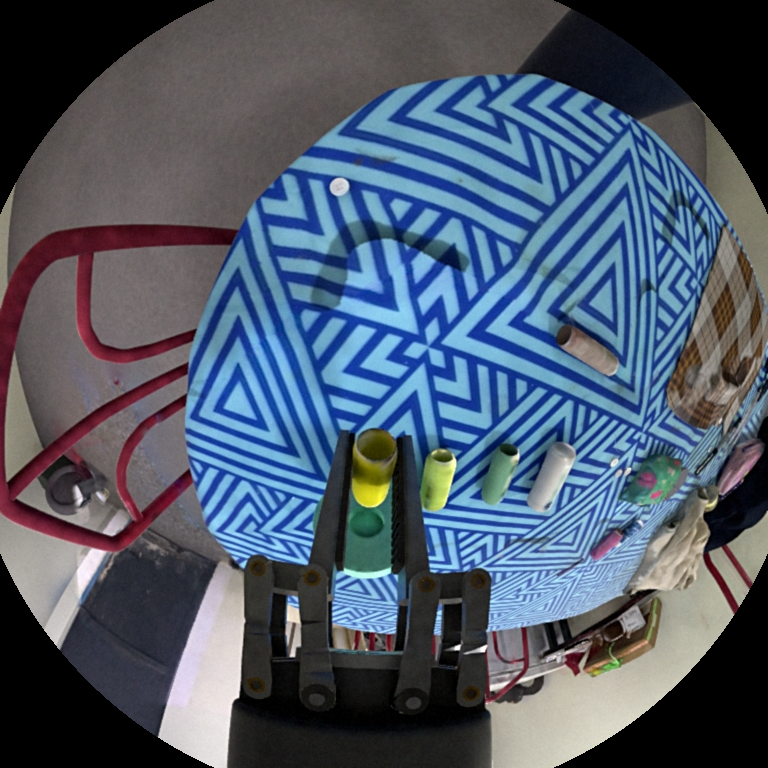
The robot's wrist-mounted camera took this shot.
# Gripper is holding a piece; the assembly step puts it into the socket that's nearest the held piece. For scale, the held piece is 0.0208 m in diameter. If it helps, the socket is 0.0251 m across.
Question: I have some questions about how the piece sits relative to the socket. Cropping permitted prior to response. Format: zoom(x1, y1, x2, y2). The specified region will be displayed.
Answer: zoom(270, 390, 420, 540)
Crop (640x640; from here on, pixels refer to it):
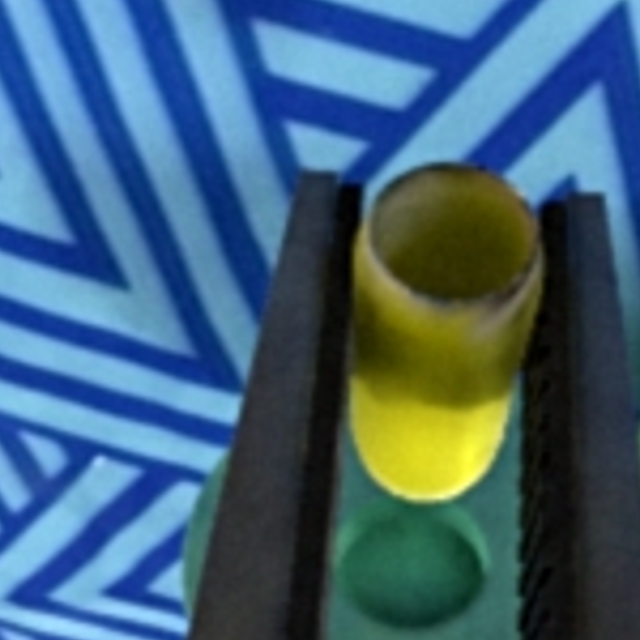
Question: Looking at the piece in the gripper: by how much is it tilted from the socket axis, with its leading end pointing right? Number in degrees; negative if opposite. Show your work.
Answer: Leading end at x=424, y=441
50 mm back along its center line: x=448, y=267
If it were straight, that would be at x=425, y=236
The difference has a component of 23.0 px right
At about 9.12 px/mm, that's 23.0 / 9.12 = 2.5 mm
Its rear end leans asin(2.5 / 50) = 3° that way, so its leading end points left
Final answer: -3
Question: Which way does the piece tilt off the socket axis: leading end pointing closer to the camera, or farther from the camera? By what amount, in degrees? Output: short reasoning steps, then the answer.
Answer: If it were straight, the piece would be seen about 27° from end-on
It's seen about 23° from end-on
Its rear end leans 27 - 23 = 4° closer to the camera, so its leading end points farther from the camera
Final answer: 4° farther
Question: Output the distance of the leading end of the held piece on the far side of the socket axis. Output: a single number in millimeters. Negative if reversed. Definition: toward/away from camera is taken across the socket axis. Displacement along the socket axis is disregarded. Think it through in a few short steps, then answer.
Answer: Leading end at x=424, y=441, socket at x=410, y=559
Gap along the axis ≈ 32.3 mm
Pushed straight in, it lands at x=424, y=528
Its miss has a component of 30.4 px farther from the camera
Scale that way ≈ 5.48 px/mm
Offset = 30.4 / 5.48 = 5.5 mm
Final answer: 5.5
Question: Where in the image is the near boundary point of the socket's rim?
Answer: x=411, y=630
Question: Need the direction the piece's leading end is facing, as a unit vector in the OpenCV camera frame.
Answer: [-0.09, 0.70, 0.71]
